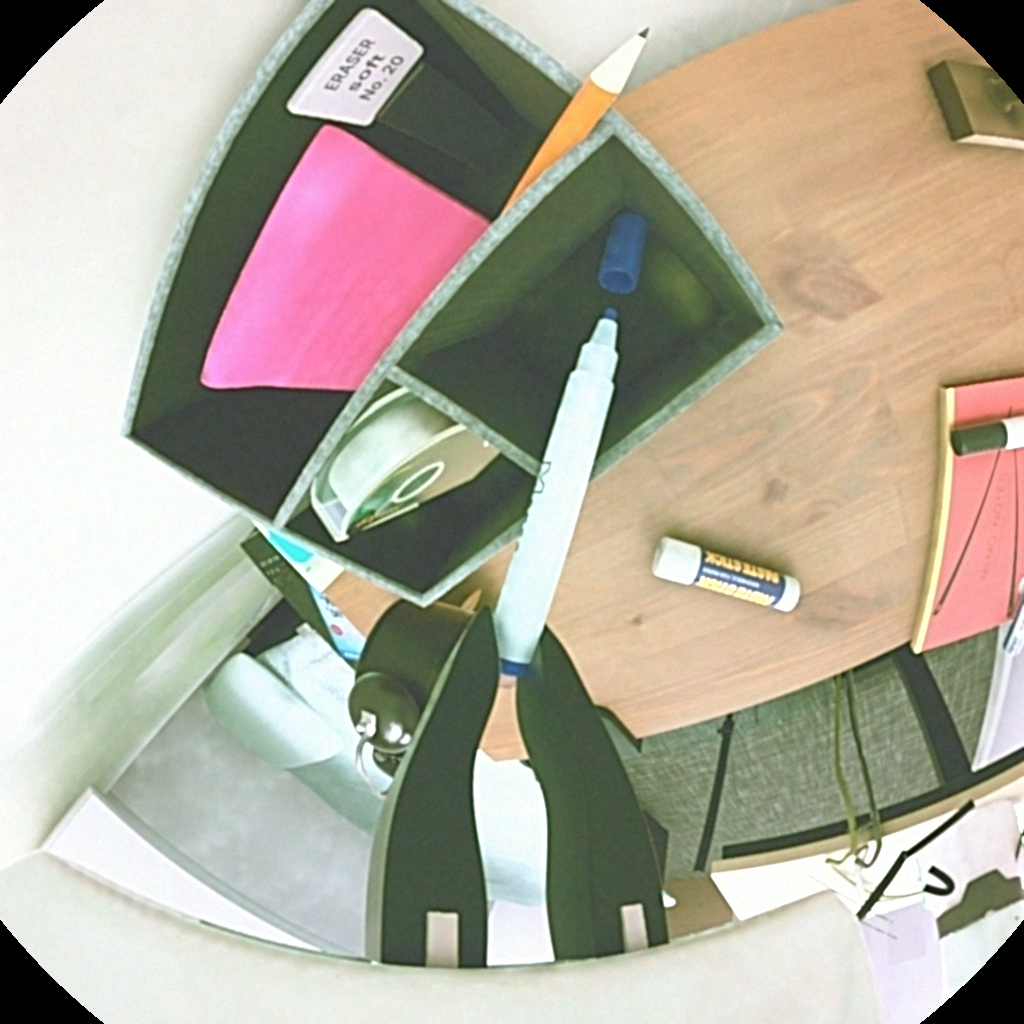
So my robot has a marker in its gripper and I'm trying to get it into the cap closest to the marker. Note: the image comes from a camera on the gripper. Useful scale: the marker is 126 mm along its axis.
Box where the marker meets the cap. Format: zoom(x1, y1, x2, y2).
zoom(570, 240, 720, 390)
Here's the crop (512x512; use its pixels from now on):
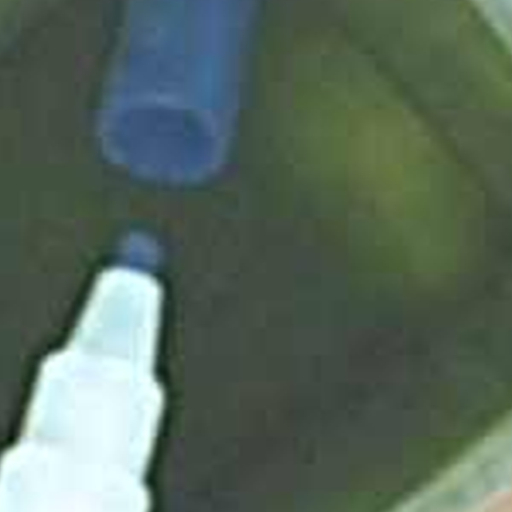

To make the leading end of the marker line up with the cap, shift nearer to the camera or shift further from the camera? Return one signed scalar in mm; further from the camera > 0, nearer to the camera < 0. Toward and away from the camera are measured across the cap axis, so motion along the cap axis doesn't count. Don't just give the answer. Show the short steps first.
Leading end at (142, 242), cap at (161, 140)
Gap along the axis ≈ 18.7 mm
Pushed straight in, it lands at (172, 113)
Its miss has a component of 29.8 px nearer to the camera
Scale that way ≈ 5.63 px/mm
Offset = 29.8 / 5.63 = 5.3 mm
Final answer: +5.3

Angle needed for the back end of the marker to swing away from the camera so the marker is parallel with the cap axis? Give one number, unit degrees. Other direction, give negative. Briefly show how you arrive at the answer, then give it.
Leading end at (142, 242)
30 mm back along its center line: (71, 490)
If it were straight, that would be at (82, 487)
The difference has a component of 6.1 px further from the camera
At about 4.64 px/mm, that's 6.1 / 4.64 = 1.3 mm
Its back end leans asin(1.3 / 30) = 2° that way, so its leading end points nearer to the camera
Final answer: -2
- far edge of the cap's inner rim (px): (153, 172)
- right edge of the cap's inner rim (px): (214, 154)
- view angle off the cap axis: 50°
